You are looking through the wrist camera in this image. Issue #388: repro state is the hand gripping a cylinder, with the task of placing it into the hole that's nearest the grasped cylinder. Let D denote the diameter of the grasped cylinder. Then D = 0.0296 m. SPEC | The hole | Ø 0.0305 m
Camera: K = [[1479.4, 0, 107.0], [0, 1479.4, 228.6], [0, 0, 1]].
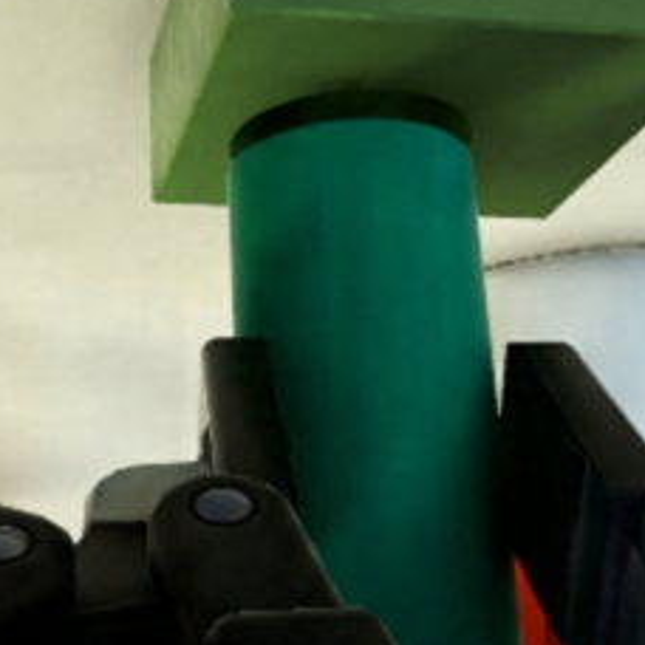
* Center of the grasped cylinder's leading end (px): (347, 167)
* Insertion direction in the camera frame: [-0.01, -0.93, 0.37]
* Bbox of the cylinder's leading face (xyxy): [226, 115, 471, 211]

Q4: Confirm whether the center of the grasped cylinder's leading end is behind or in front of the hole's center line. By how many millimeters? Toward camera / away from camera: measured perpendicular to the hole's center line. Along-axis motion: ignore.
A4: 5.1 mm in front

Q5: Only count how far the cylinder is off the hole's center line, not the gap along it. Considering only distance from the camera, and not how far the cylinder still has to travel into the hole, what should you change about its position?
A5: Move it farther from the camera
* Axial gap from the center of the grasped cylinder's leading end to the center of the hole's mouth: 5.4 mm
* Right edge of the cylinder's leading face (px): (471, 157)
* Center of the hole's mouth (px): (349, 143)
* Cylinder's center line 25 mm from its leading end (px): (362, 364)
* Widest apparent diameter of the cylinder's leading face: 245 px
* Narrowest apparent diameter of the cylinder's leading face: 94 px
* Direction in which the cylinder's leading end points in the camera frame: [-0.01, -0.93, 0.36]
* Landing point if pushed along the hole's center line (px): (344, 127)
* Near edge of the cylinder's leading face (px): (343, 116)

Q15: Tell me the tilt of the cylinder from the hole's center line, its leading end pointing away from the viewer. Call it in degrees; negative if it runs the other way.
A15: -1

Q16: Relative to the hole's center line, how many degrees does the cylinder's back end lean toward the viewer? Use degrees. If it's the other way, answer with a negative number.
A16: -1

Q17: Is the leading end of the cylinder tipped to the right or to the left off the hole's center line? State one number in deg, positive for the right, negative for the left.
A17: 0
